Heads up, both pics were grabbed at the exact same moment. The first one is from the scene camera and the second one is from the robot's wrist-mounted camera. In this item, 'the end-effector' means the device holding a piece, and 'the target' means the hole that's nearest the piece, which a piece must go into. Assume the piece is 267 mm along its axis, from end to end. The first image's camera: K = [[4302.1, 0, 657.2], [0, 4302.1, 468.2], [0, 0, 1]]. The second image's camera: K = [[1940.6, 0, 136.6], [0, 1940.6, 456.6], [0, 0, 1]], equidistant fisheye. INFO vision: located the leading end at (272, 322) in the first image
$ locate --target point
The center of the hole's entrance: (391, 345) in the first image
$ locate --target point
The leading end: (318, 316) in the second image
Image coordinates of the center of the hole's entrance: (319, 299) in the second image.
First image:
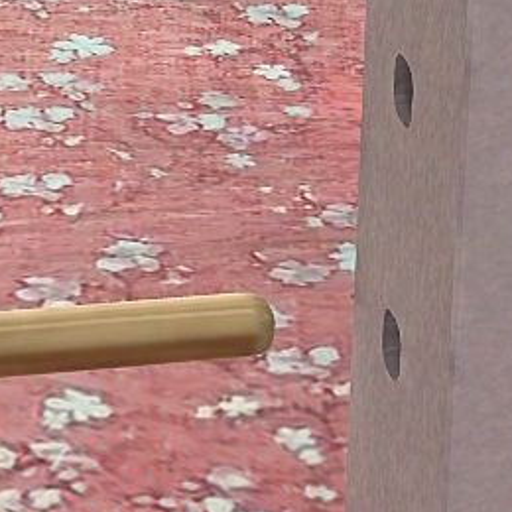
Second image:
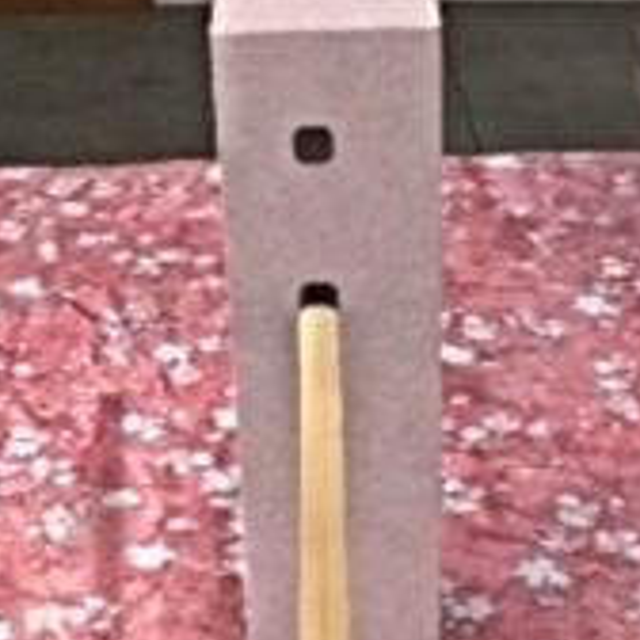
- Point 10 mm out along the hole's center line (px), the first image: (308, 352)
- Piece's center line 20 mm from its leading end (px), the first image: (102, 336)
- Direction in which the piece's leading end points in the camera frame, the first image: [0.94, -0.09, 0.33]
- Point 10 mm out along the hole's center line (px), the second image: (318, 325)
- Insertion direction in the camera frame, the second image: [0.09, -0.54, 0.84]
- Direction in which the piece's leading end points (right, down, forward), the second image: [0.07, -0.54, 0.84]
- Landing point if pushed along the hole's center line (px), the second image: (319, 280)
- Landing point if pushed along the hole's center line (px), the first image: (393, 313)

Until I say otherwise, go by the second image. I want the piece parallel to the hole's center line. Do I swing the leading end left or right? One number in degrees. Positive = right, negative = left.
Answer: 1

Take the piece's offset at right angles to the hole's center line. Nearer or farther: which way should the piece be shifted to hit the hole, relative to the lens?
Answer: Farther

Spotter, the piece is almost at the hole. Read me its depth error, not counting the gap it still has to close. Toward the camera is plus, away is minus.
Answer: +4.3 mm

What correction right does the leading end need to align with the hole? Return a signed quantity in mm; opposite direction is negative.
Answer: 0.0
